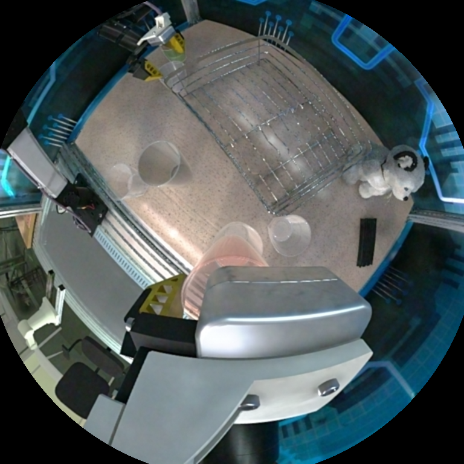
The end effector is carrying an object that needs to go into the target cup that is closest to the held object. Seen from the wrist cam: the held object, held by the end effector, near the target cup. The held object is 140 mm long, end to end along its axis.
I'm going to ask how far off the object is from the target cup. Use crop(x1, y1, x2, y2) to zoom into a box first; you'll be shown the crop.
crop(170, 200, 280, 310)
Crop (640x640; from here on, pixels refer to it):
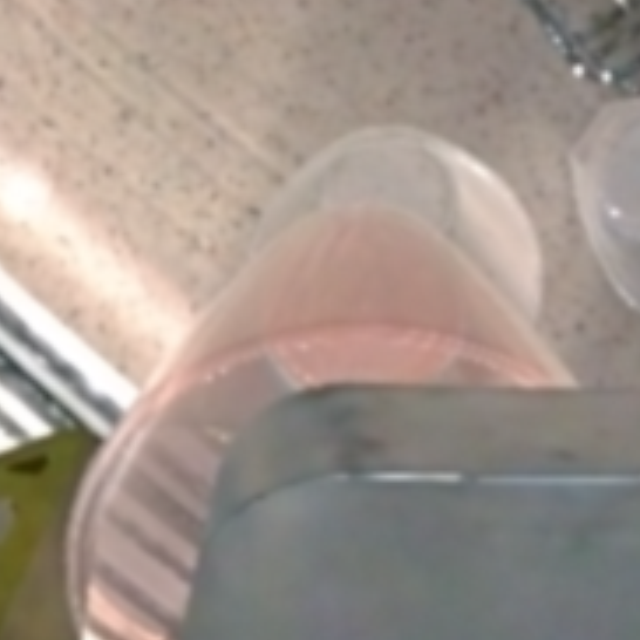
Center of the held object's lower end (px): (361,306)
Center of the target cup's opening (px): (394,285)
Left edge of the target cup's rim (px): (252,287)
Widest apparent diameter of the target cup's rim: 282 px
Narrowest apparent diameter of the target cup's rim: 270 px
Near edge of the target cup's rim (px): (393,143)
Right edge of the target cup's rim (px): (536,283)
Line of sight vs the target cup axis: 15°
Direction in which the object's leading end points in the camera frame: [0.00, -0.18, 0.98]
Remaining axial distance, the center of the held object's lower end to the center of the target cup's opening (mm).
Hard to tell from this far: probably 0 to 25 mm. A closer look would settle it.
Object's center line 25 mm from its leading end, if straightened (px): (359,335)
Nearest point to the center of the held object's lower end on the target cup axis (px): (395,294)
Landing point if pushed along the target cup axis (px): (361,298)
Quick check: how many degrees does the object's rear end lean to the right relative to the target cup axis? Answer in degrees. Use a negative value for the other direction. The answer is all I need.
1
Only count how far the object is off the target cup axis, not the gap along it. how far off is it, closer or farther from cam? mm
farther, 3.4 mm
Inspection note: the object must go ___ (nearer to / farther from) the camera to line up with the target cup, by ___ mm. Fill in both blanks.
Nearer to, 3.4 mm
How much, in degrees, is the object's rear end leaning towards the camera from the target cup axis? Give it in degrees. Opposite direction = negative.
-1
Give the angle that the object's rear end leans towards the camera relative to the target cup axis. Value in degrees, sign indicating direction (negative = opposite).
-1
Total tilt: 1°
